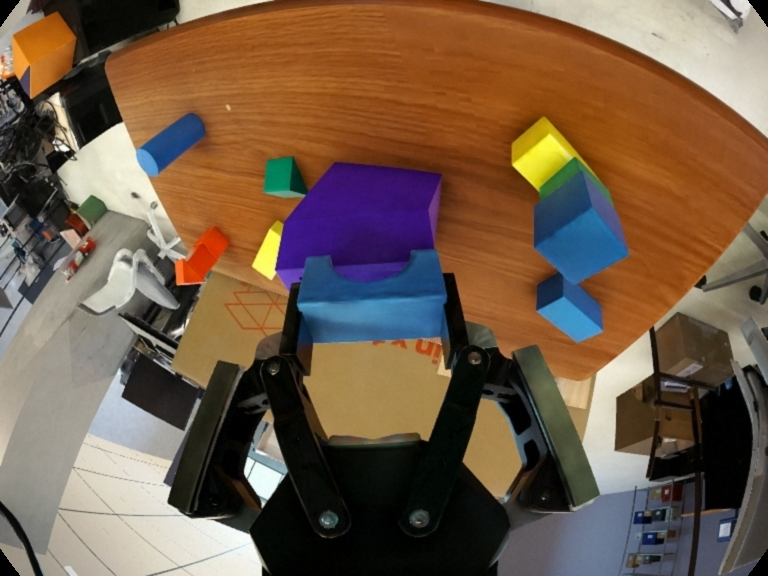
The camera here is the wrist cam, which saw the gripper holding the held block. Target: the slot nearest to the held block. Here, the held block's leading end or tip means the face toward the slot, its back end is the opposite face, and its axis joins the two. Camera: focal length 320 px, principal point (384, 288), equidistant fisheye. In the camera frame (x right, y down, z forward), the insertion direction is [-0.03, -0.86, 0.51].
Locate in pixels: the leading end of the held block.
(373, 274)
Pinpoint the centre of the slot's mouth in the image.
(357, 287)
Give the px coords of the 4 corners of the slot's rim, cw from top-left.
(298, 277), (411, 269), (411, 297), (312, 302)
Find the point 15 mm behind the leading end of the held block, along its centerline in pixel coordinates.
(373, 297)
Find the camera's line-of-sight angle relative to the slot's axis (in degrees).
60
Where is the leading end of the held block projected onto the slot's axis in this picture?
(357, 302)
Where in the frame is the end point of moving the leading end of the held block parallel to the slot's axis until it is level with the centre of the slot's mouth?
(373, 258)
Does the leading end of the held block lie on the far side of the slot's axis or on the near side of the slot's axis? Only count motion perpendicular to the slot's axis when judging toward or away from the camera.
near side
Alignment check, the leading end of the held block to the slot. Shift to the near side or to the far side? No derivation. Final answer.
far side
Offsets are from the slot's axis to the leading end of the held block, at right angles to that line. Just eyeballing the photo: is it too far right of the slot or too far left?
It's too far right.
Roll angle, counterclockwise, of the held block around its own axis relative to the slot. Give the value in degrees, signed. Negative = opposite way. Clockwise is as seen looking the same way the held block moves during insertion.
-1
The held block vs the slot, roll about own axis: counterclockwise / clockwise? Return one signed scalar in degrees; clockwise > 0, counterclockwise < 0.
1
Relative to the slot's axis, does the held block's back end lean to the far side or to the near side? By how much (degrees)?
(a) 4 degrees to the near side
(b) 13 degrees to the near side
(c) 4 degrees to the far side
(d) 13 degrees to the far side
b
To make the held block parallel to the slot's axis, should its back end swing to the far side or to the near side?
far side
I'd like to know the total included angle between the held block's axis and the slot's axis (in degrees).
13
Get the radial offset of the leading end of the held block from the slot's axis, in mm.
30.1
